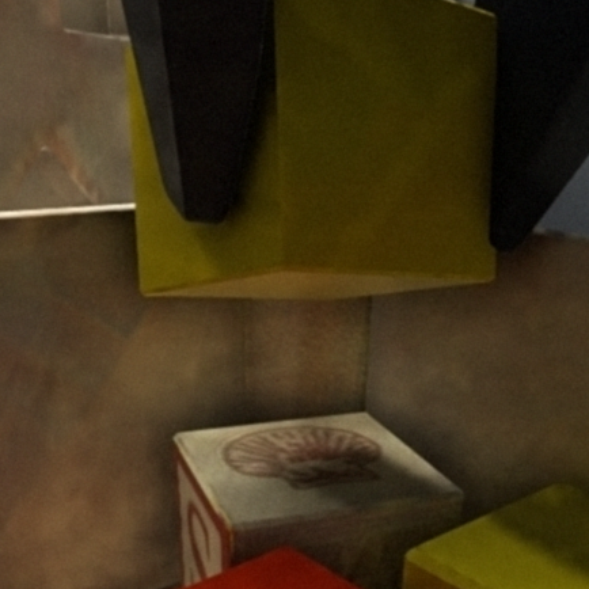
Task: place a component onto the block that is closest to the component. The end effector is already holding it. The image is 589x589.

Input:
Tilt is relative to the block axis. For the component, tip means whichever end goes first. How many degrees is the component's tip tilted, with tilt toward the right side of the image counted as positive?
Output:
3°
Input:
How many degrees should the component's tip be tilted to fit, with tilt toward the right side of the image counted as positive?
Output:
-3°
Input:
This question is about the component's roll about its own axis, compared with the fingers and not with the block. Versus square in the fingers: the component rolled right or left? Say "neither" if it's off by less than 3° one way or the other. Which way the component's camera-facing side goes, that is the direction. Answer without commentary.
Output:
Right
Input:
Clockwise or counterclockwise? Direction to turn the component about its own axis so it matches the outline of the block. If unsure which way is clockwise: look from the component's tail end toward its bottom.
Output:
Clockwise
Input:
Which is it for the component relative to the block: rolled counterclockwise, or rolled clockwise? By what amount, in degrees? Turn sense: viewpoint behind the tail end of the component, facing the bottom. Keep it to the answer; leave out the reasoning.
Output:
Counterclockwise, 17°
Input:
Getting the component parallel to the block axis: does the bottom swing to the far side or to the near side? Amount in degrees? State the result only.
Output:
Far side, 16°
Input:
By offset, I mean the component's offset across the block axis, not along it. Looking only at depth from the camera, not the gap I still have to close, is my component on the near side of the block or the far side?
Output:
It's on the near side.
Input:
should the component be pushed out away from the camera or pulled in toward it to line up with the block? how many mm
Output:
pushed out away from the camera, 3 mm
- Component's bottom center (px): [312, 288]
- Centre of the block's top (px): [308, 459]
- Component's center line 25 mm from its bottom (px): [305, 51]
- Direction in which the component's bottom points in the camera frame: [0.03, 0.99, 0.16]
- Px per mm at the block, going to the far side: 3.1
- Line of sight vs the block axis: 67°
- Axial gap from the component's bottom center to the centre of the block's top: 22 mm
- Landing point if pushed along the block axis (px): [308, 468]
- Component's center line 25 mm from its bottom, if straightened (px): [318, 36]
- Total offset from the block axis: 3 mm
